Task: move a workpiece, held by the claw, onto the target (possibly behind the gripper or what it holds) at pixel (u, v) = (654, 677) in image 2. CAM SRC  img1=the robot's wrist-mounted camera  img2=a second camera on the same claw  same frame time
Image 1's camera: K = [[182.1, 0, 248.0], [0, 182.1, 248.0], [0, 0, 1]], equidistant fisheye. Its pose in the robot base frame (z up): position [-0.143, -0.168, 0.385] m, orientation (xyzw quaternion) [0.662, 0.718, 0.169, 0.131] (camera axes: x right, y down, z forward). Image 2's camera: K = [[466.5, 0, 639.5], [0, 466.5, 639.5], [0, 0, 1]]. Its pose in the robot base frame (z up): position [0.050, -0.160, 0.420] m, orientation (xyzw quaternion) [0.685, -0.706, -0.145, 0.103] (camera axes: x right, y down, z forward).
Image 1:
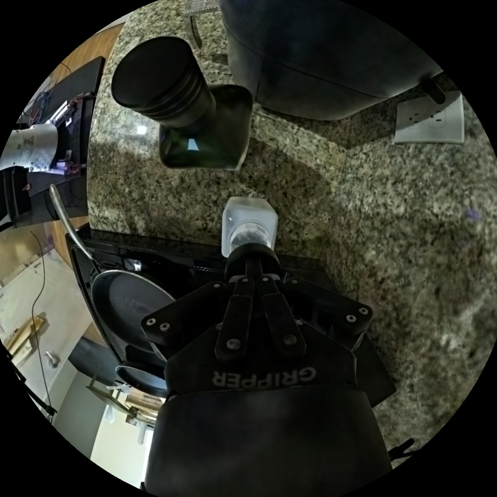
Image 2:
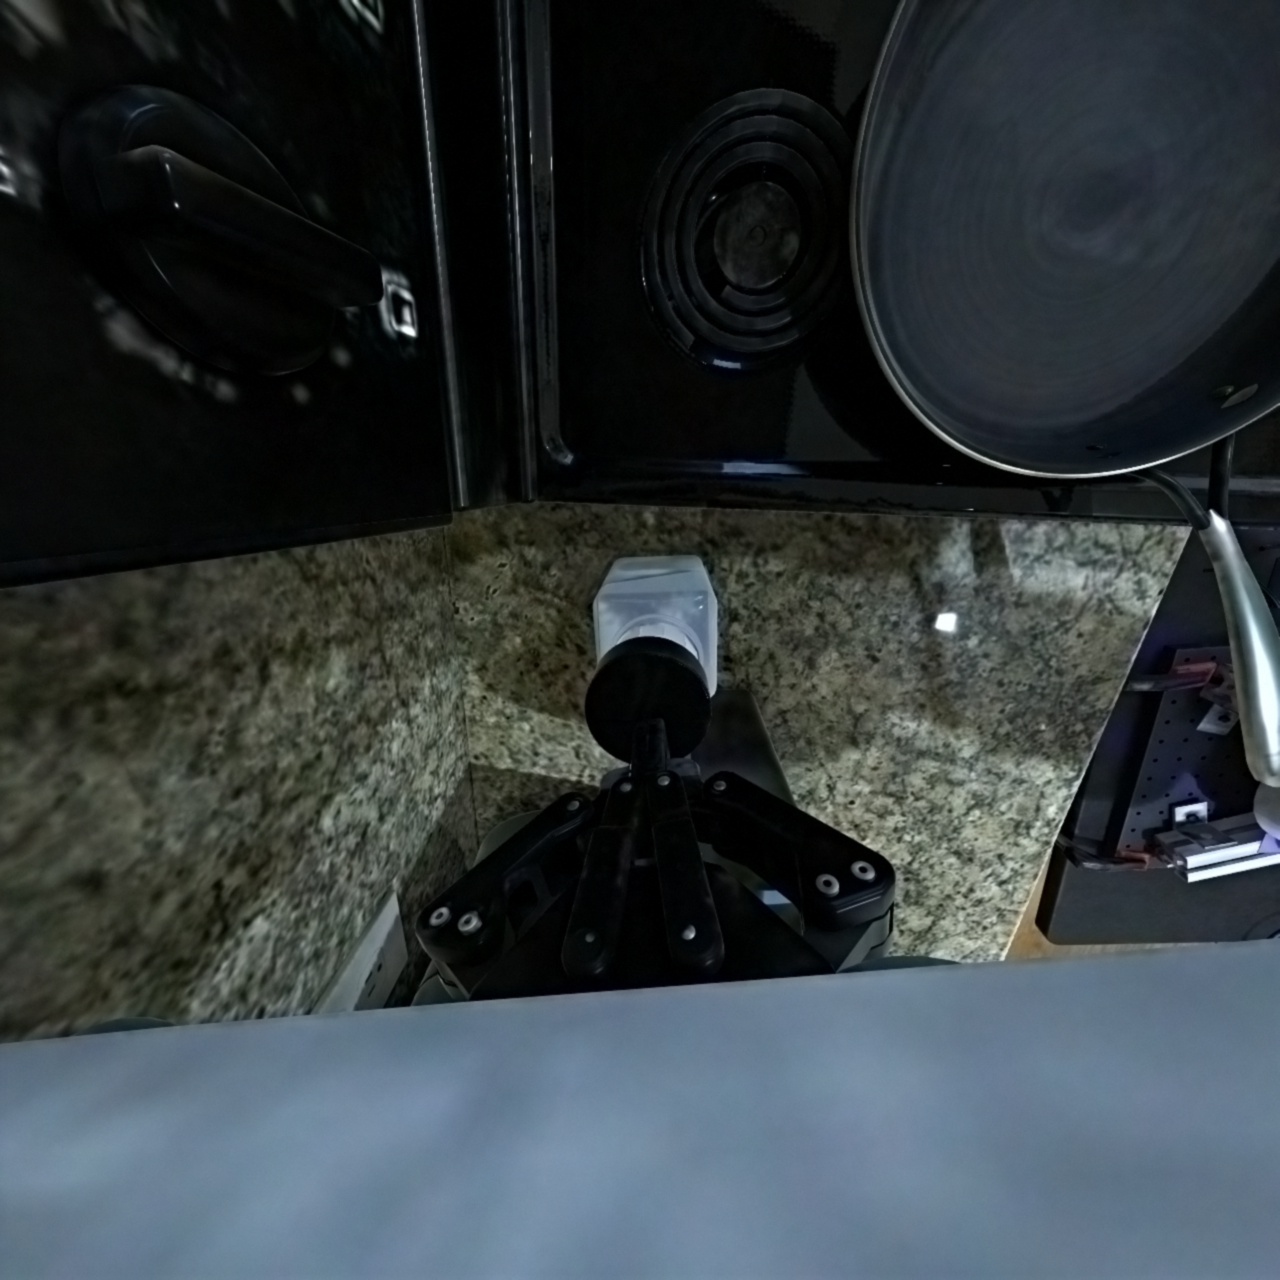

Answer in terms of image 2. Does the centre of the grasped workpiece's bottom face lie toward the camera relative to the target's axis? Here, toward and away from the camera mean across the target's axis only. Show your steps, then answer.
Image 2: leading end at (649, 690), target at (654, 677)
Image 1: leading end at (252, 266), target at (250, 248)
Let g be the gap along the axis, d the offset away from image 2's camera, and s the offset to the right in image 2
s ≈ -2.1 mm
In image 2 it looks 6.5 mm out along the axis: 0.42 g + 0.91 d + 0.01 s = 6.5
In image 1 it looks 19.7 mm out along the axis: 0.42 g - 0.87 d - 0.25 s = 19.7
Solving: g = 30.9 mm, d = -7.1 mm
=> Yes
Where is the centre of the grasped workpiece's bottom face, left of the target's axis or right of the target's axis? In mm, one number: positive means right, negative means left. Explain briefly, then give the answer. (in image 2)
Leading end at (649, 690), target at (654, 677)
Gap along the axis ≈ 31.0 mm
Pushed straight on, it lands at (651, 664)
Its miss has a component of 4.0 px left
Scale that way ≈ 1.87 px/mm
Offset = 4.0 / 1.87 = 2.1 mm
=> -2.1
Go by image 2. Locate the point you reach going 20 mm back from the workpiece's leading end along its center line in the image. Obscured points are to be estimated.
(647, 711)
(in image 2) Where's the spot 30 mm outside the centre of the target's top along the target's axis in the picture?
(653, 703)
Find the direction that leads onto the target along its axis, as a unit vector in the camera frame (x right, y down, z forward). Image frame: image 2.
[0.05, -0.35, 0.94]
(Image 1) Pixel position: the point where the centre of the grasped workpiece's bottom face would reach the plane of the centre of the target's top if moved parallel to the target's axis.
(250, 253)
